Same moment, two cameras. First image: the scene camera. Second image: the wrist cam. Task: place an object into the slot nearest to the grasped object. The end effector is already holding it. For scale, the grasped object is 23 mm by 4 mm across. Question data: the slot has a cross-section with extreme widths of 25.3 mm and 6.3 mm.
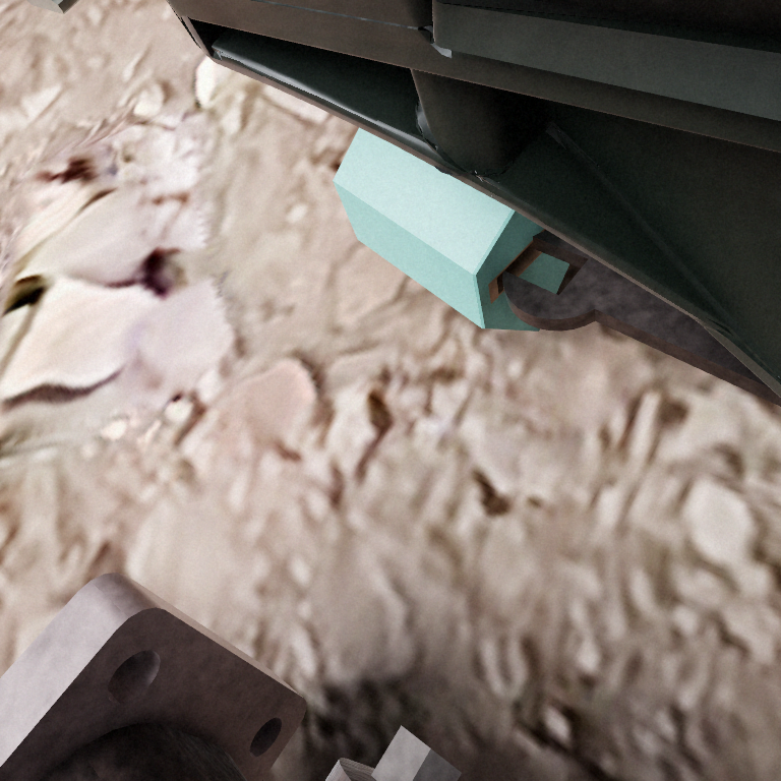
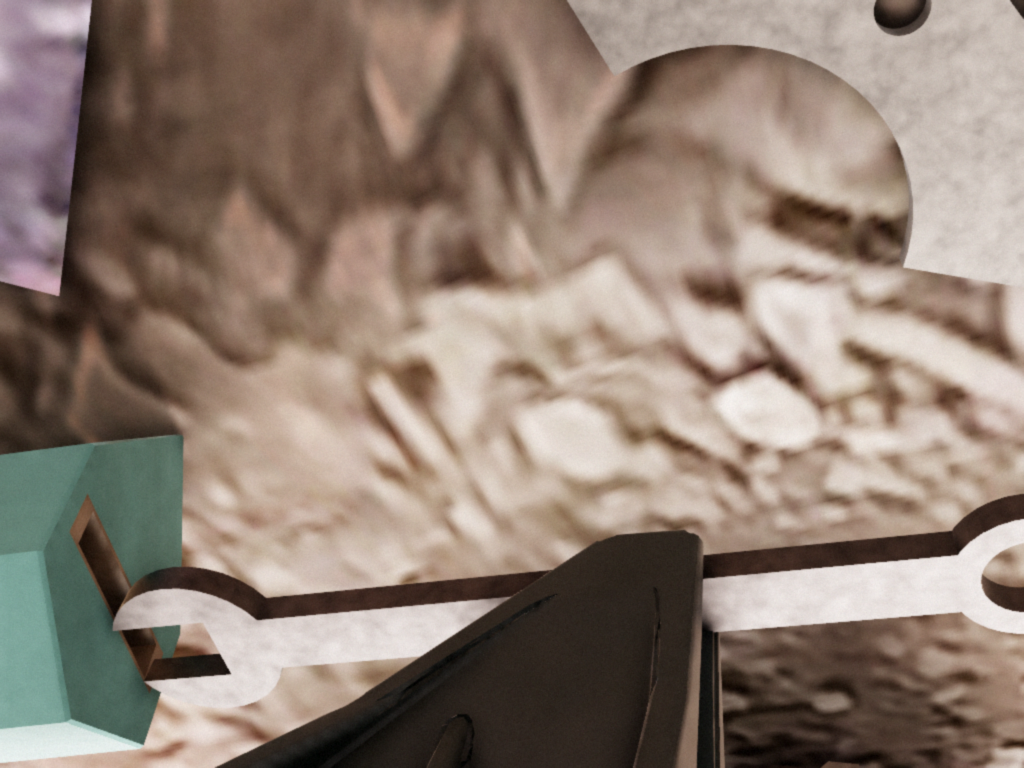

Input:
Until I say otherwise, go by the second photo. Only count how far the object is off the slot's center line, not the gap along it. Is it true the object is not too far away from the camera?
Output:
No
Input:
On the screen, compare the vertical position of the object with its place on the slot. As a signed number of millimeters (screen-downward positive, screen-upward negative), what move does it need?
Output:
-6.7 mm
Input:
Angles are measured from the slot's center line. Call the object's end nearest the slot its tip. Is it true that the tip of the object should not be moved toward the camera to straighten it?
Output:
No
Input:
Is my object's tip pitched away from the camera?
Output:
Yes.
